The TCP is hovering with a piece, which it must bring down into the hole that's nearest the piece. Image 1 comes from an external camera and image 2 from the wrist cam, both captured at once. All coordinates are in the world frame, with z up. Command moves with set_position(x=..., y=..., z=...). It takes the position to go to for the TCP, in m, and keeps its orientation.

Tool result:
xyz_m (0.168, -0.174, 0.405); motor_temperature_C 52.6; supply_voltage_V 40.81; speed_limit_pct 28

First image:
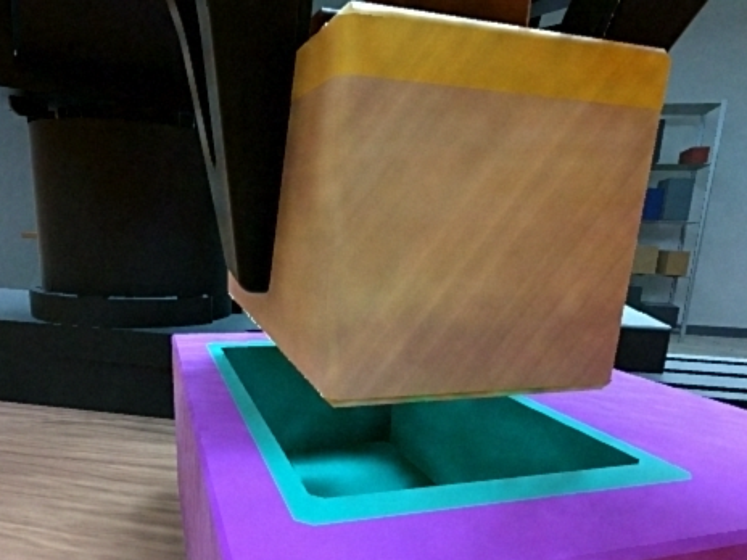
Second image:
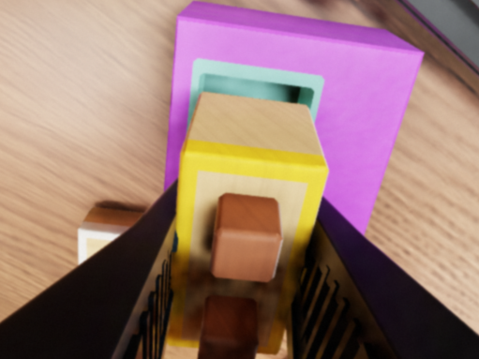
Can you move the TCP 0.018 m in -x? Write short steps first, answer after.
Now at (0.168, -0.174, 0.405)
Move by (-0.018, 0.000, 0.000)
x: 0.168 - 0.018 = 0.150
y: -0.174 + 0.000 = -0.174
z: 0.405 + 0.000 = 0.405
=> set_position(x=0.150, y=-0.174, z=0.405)
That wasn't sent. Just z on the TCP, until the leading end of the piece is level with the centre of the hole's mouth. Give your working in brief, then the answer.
Now at (0.168, -0.174, 0.405)
Move by (0.000, 0.000, -0.008)
x: 0.168 + 0.000 = 0.168
y: -0.174 + 0.000 = -0.174
z: 0.405 - 0.008 = 0.397
=> set_position(x=0.168, y=-0.174, z=0.397)
